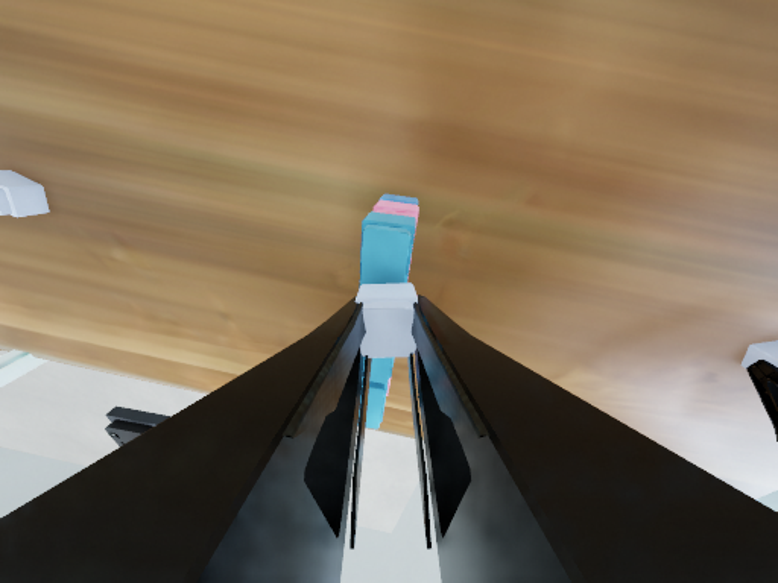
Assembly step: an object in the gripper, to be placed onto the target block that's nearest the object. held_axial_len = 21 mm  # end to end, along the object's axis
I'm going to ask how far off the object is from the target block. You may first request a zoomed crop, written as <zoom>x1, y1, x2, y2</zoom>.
<zoom>280, 200, 480, 400</zoom>
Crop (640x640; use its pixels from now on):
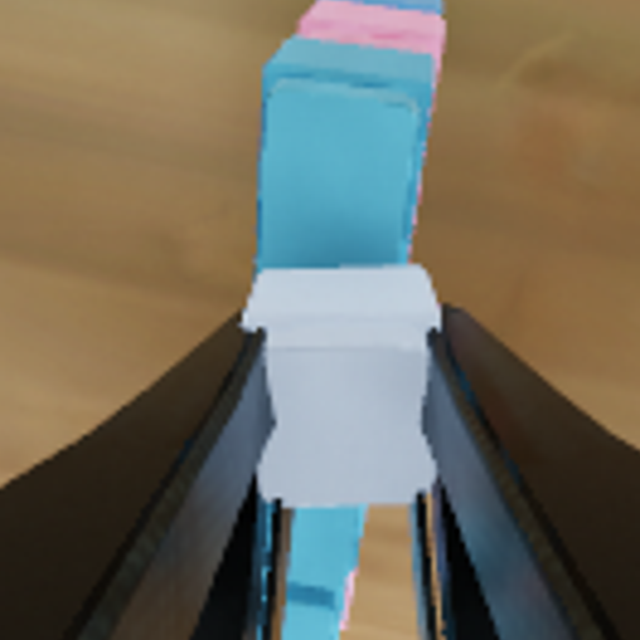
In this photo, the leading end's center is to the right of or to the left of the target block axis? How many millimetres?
Right, 4.9 mm
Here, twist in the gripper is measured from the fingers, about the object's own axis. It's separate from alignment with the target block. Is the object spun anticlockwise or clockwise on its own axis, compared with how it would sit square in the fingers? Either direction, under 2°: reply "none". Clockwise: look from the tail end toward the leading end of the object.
none
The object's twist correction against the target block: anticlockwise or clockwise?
The twist correction is clockwise.
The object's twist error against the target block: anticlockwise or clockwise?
The twist error is anticlockwise.
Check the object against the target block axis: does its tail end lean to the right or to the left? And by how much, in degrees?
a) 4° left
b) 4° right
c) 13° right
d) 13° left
b
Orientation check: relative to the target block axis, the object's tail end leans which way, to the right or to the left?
Right
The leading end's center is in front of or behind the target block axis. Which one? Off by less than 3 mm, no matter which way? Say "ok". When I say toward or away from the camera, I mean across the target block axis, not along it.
Behind
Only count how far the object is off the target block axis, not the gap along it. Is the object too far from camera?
Yes
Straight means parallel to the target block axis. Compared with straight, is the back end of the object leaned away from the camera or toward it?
Toward the camera
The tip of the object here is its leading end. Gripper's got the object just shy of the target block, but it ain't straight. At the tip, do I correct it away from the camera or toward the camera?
Toward
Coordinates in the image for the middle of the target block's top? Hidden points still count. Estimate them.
(327, 248)
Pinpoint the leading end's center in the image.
(343, 345)
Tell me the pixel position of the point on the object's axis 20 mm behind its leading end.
(343, 426)
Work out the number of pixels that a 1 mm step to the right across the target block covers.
8.2
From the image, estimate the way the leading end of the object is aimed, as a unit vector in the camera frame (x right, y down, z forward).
[-0.01, -0.33, 0.94]
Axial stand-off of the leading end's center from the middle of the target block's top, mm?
5.0 mm
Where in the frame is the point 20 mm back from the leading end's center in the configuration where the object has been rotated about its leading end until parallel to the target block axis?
(320, 456)
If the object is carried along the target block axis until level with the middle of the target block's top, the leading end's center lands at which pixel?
(348, 323)
